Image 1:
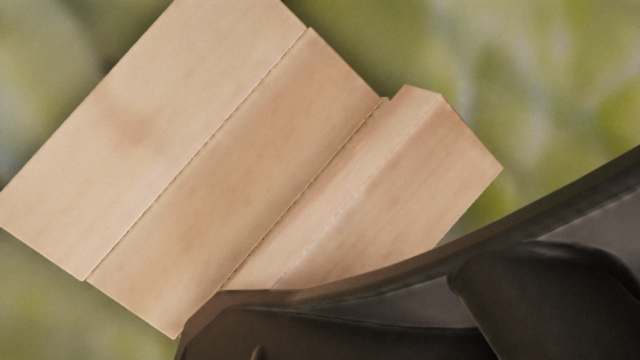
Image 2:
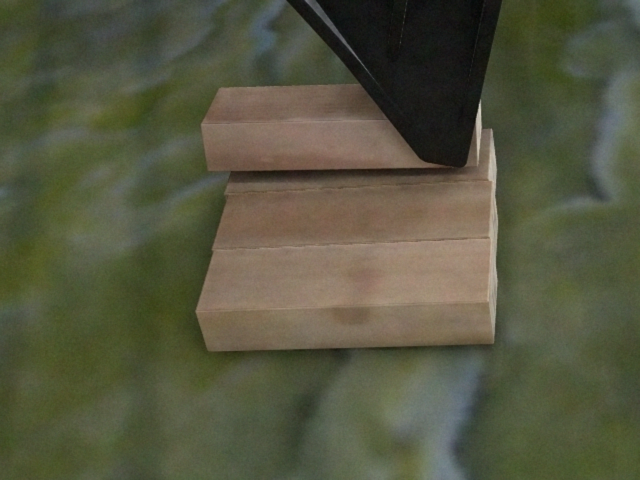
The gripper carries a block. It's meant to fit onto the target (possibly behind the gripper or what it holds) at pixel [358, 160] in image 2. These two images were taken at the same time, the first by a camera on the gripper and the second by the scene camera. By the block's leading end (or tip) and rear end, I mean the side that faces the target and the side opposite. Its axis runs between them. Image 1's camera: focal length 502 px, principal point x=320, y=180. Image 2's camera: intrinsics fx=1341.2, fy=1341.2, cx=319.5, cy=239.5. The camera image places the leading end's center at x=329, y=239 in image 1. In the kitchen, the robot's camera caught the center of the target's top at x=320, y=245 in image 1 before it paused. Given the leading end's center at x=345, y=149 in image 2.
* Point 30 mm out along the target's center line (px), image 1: x=361, y=292
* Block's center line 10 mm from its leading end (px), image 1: x=345, y=258
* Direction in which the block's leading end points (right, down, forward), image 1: [-0.33, -0.30, 0.89]
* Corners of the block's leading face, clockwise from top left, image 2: x=225, y=133, x=481, y=128, x=477, y=167, x=207, y=172
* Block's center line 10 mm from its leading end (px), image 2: x=342, y=117
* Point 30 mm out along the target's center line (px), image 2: x=341, y=71
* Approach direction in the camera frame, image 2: [0.17, 0.76, 0.62]
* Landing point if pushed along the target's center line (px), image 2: x=348, y=164
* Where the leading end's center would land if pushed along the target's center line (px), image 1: x=323, y=233
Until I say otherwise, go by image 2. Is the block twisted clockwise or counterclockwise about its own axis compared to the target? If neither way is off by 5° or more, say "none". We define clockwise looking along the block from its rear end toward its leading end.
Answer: none
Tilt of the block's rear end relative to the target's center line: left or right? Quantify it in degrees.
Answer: Right, 5°
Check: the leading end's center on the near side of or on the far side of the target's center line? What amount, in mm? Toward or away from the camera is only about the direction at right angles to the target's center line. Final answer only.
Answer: Near side, 0.9 mm
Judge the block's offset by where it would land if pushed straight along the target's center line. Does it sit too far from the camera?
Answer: No.
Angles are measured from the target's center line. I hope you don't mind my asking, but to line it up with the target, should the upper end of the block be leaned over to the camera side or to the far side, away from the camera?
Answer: Camera side
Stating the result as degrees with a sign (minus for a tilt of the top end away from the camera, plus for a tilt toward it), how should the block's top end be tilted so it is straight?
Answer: +9°
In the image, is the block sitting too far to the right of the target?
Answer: No
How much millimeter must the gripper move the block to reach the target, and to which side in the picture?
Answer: 2.9 mm to the right
